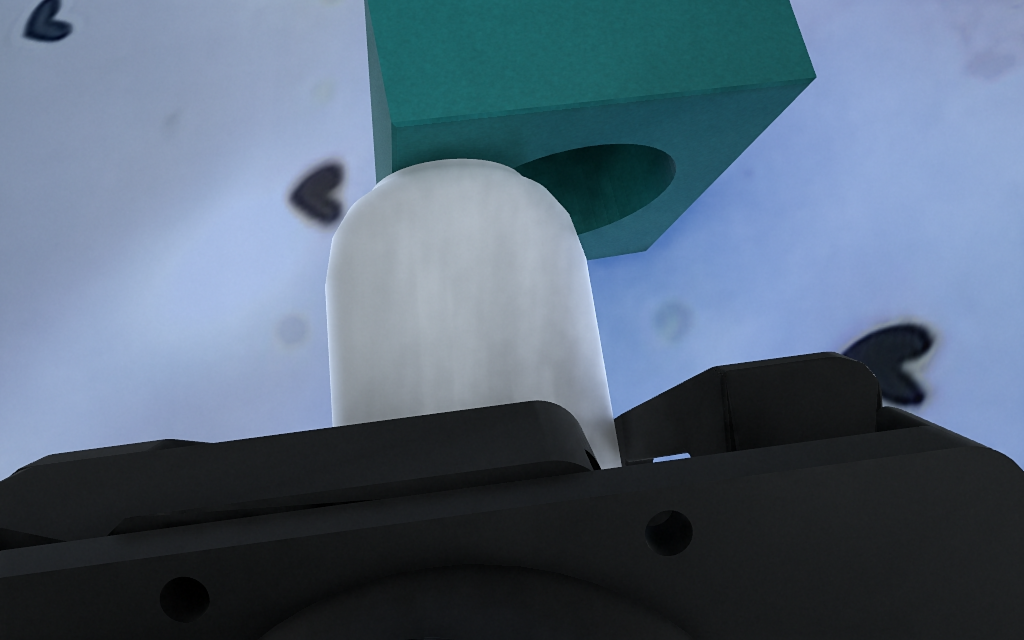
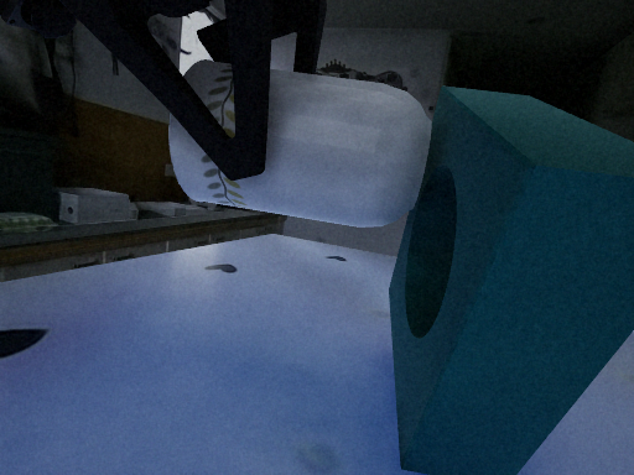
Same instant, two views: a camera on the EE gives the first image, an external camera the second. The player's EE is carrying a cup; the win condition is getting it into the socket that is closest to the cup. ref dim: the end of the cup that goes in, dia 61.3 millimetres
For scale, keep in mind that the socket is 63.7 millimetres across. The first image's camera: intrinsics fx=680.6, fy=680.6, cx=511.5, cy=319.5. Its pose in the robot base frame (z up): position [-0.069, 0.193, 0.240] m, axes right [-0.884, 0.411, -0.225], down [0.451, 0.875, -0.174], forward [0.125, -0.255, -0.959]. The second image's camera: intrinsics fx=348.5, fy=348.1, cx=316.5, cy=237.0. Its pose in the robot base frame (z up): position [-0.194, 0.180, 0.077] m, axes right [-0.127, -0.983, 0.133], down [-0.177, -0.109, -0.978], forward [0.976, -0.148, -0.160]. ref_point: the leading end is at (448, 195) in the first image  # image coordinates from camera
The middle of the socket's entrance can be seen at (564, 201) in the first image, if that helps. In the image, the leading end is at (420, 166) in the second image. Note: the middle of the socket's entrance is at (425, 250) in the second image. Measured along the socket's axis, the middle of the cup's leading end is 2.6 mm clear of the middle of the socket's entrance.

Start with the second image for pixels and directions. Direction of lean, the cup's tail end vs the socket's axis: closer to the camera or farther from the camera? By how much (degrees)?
5 degrees farther

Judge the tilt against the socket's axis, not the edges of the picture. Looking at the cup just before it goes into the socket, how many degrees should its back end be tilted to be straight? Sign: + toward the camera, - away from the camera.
+5°

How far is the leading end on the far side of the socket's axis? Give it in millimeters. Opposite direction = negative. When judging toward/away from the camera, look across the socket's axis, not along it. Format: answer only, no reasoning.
+24.1

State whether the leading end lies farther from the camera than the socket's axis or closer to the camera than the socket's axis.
Farther
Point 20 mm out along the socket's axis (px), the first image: (581, 267)
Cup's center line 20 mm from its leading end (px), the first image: (457, 273)
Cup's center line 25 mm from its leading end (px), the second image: (362, 157)
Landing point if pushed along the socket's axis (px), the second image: (426, 166)
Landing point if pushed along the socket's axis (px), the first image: (446, 185)
